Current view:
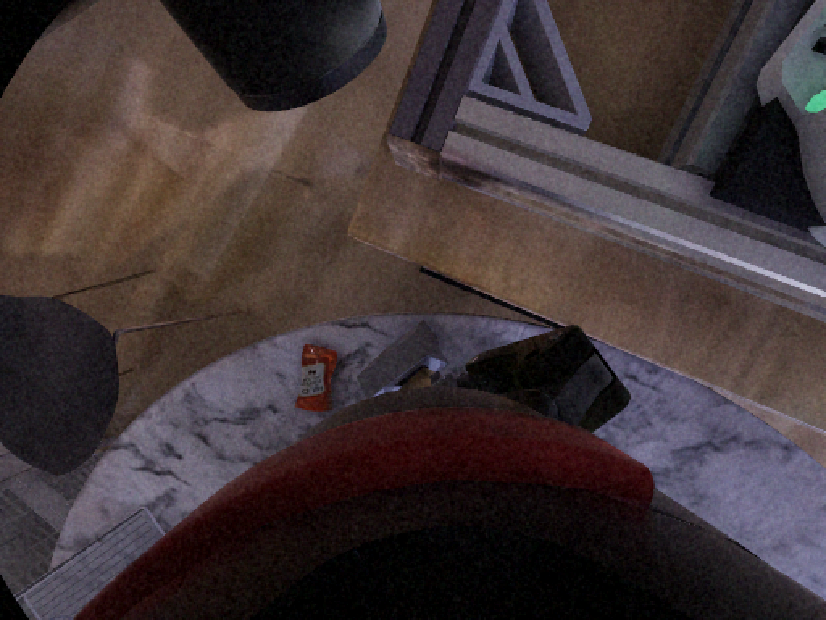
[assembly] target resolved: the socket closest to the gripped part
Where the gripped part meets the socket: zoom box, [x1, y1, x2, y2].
[300, 280, 470, 450]
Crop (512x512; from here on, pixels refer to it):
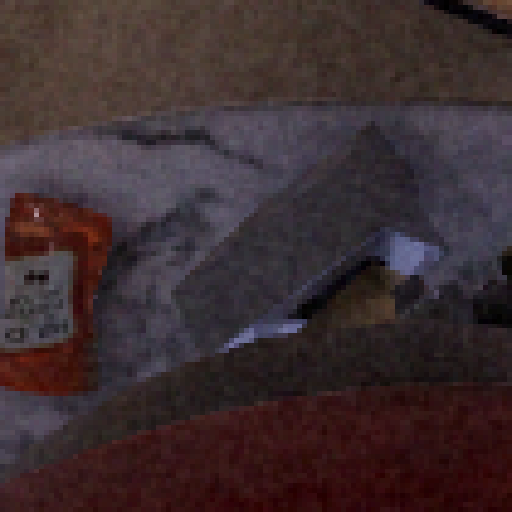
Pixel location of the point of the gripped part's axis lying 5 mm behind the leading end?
[361, 320]
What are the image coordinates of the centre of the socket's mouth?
[336, 290]
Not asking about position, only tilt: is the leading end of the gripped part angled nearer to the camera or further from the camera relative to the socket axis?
further
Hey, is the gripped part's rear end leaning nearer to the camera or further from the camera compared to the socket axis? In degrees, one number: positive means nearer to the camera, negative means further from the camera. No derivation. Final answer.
17
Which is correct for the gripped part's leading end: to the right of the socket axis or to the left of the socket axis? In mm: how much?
right, 1.6 mm
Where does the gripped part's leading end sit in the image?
[352, 303]
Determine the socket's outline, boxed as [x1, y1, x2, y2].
[279, 255, 390, 321]
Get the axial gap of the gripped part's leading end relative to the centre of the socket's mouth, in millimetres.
4.7 mm
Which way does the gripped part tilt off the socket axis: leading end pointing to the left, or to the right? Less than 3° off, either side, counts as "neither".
neither
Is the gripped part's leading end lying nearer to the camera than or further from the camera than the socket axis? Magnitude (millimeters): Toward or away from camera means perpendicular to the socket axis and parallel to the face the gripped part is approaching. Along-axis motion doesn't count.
Unclear from this view: somewhere between 14.0 mm nearer and 6.0 mm further. A closer look or another angle would help.
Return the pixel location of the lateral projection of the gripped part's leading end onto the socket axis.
[346, 307]
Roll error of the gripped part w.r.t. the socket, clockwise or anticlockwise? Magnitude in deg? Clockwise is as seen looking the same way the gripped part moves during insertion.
anticlockwise, 5°
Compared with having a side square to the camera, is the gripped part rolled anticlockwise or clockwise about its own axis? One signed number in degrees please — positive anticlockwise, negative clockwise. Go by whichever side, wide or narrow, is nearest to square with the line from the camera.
22
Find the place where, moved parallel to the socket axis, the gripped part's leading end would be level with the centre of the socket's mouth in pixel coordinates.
[342, 286]
